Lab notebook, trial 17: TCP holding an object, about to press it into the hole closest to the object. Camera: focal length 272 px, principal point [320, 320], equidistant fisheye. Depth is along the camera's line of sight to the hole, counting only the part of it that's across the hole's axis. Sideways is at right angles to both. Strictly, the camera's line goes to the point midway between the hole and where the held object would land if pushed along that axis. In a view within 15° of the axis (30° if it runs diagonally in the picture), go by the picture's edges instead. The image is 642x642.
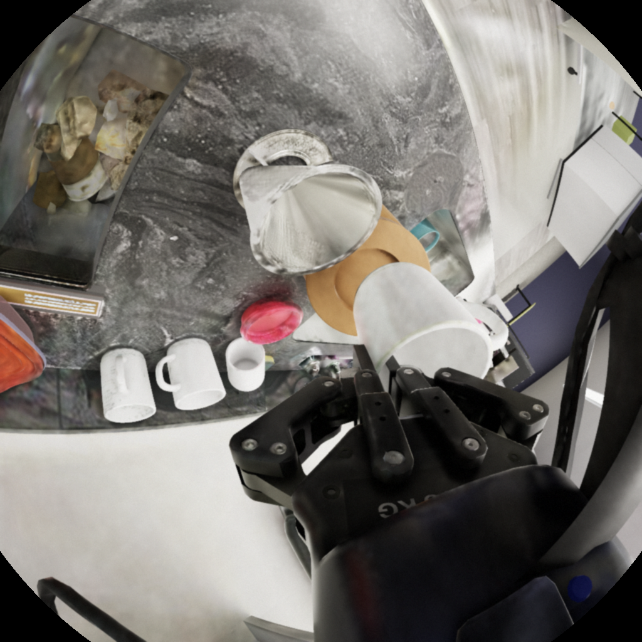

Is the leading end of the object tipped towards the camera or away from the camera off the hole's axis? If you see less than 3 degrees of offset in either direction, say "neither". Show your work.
Leading end at [395, 300]
50 mm back along its center line: [414, 337]
If it were straight, that would be at [411, 332]
The difference has a component of 5.6 px away from the camera
At about 1.15 px/mm, that's 5.6 / 1.15 = 4.9 mm
Its tail end leans asin(4.9 / 50) = 6° that way, so its leading end points towards the camera
Final answer: towards
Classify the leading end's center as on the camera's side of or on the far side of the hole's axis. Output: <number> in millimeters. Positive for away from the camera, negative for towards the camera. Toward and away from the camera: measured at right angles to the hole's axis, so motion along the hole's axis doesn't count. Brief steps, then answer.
Leading end at [395, 300], hole at [370, 283]
Gap along the axis ≈ 72.7 mm
Pushed straight in, it lands at [380, 271]
Its miss has a component of 6.3 px towards the camera
Scale that way ≈ 0.85 px/mm
Offset = 6.3 / 0.85 = 7.4 mm
Final answer: -7.4
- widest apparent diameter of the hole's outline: 72 px
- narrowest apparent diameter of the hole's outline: 66 px
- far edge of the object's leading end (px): [407, 330]
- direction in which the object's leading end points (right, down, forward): [-0.04, -0.57, 0.82]
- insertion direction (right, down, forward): [0.01, -0.50, 0.87]
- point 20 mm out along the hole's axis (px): [373, 290]
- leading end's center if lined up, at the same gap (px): [382, 315]
